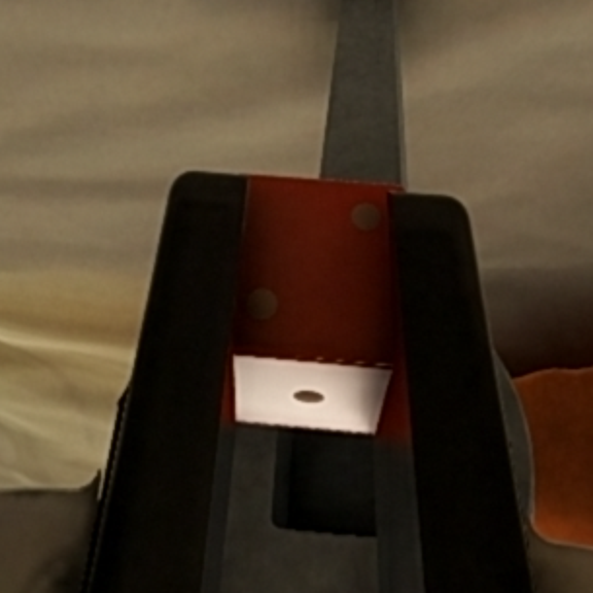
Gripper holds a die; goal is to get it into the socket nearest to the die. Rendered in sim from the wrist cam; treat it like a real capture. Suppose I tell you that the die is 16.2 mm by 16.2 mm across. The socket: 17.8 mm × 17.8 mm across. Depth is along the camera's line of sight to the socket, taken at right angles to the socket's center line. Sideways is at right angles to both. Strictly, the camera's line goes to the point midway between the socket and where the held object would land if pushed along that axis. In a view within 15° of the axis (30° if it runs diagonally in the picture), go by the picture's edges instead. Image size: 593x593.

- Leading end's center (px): (310, 341)
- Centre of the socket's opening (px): (349, 446)
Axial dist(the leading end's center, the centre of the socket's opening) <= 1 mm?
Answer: No
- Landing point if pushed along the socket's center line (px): (354, 445)
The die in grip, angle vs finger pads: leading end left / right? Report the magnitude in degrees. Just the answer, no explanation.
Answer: 1° right
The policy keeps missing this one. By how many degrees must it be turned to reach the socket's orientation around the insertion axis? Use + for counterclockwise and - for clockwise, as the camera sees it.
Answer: -2°
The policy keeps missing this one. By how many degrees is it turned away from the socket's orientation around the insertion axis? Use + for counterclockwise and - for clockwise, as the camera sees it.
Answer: 2°
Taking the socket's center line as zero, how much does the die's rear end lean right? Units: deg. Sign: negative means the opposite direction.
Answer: 11
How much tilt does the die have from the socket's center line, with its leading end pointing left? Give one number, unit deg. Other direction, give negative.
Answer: 11
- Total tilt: 11°
